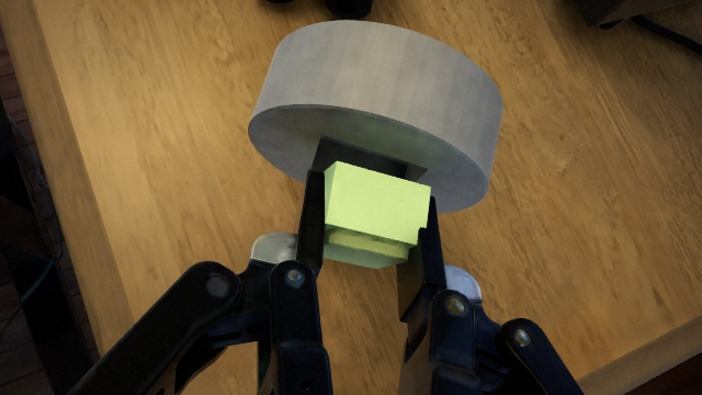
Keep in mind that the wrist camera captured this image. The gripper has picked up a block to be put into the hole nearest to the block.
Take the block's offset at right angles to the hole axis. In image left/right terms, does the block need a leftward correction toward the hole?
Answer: Yes
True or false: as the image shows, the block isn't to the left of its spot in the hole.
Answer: True
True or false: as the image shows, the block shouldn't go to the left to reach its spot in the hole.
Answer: False
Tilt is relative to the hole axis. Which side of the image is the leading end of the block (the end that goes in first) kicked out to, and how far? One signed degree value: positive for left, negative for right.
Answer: 6°
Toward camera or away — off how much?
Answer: 14 mm toward the camera.
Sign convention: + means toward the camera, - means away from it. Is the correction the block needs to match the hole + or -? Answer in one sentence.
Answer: The correction is -.
